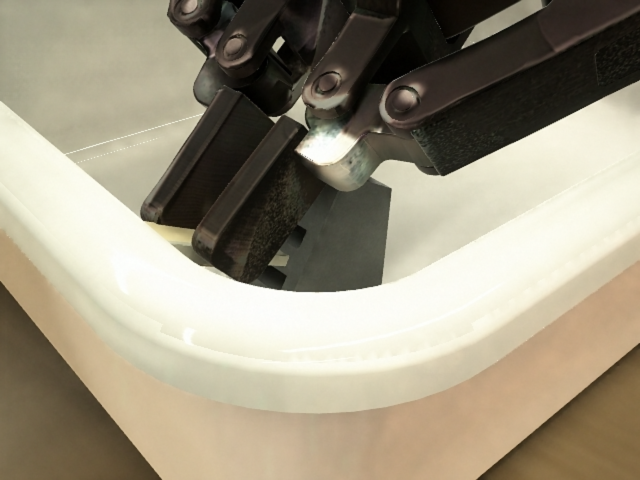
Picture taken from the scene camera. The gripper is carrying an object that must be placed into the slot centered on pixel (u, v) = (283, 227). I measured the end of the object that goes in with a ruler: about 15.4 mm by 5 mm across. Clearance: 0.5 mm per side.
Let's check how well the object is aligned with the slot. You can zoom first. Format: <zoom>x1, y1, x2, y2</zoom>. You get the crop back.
<zoom>120, 80, 400, 360</zoom>
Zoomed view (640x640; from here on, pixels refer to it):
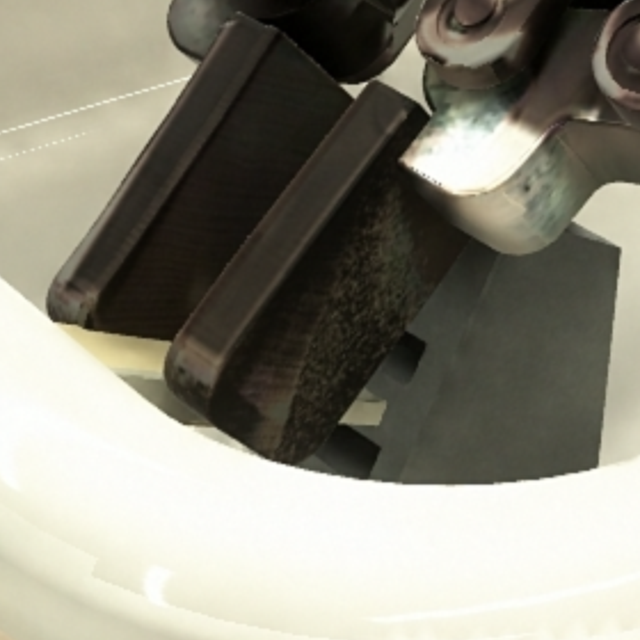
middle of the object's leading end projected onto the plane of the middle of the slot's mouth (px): (389, 399)
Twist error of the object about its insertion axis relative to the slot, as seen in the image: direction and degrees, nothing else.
counterclockwise 3°
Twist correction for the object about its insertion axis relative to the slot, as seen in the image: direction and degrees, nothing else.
clockwise 3°
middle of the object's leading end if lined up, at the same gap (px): (330, 329)
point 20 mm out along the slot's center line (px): (256, 316)
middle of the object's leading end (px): (346, 393)
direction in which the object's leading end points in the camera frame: [0.52, 0.07, 0.85]
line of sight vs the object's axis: 35°
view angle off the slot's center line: 43°
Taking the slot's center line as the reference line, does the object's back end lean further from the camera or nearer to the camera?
nearer
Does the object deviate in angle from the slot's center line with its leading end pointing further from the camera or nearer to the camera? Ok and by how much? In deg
further, 8°
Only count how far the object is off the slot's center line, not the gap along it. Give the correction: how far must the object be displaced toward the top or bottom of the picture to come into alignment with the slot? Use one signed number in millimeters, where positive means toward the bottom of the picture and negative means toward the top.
-7 mm
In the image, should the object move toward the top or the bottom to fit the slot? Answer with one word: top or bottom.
top
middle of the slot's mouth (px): (373, 337)
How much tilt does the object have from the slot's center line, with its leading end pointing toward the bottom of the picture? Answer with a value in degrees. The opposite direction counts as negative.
-1
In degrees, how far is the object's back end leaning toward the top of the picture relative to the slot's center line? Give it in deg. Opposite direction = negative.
-1
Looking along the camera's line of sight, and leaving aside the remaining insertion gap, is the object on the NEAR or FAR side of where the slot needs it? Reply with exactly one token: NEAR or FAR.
NEAR
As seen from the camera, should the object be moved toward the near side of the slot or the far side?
far
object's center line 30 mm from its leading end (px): (178, 378)
